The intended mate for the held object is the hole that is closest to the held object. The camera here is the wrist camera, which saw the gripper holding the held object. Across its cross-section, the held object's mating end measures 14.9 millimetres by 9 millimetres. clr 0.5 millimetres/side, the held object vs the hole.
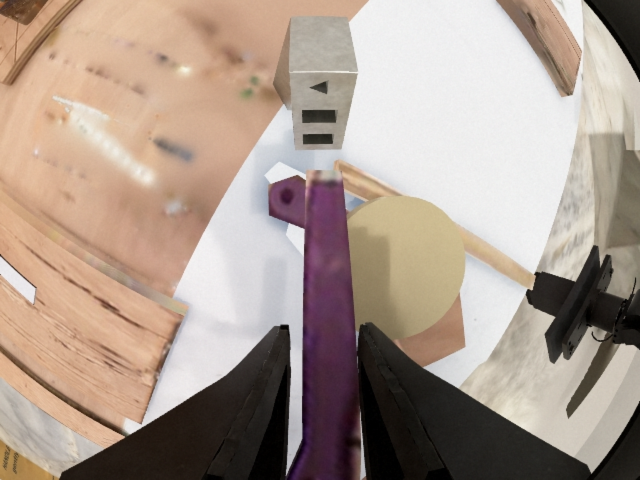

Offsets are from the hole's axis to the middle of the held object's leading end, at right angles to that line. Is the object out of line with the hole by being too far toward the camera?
Yes
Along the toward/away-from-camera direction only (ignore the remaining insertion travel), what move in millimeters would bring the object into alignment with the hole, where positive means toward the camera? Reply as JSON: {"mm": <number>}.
{"mm": -2.1}
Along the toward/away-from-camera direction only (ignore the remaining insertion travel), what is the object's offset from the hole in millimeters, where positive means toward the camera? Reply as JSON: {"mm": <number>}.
{"mm": 2.1}
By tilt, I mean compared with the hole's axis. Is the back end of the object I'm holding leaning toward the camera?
Yes.
